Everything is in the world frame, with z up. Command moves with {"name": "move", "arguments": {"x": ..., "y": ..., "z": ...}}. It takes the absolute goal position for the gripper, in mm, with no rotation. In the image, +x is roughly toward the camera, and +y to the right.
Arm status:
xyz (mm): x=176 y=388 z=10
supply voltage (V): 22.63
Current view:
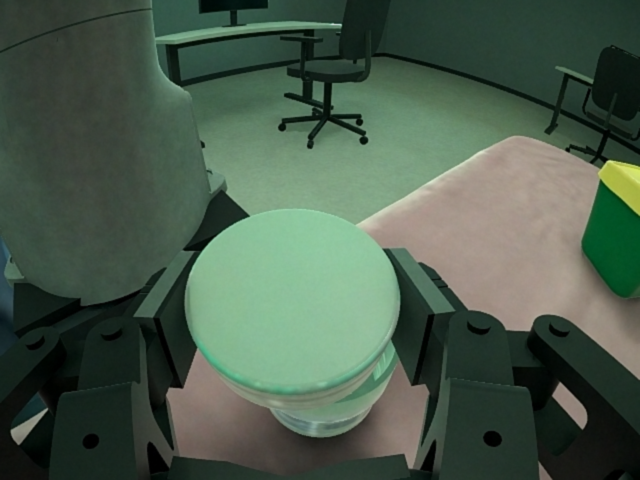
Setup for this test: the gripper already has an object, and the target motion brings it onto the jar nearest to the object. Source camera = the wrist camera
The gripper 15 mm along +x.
{"name": "move", "arguments": {"x": 191, "y": 388, "z": 10}}
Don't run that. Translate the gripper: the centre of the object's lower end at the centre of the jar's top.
{"name": "move", "arguments": {"x": 175, "y": 398, "z": 2}}
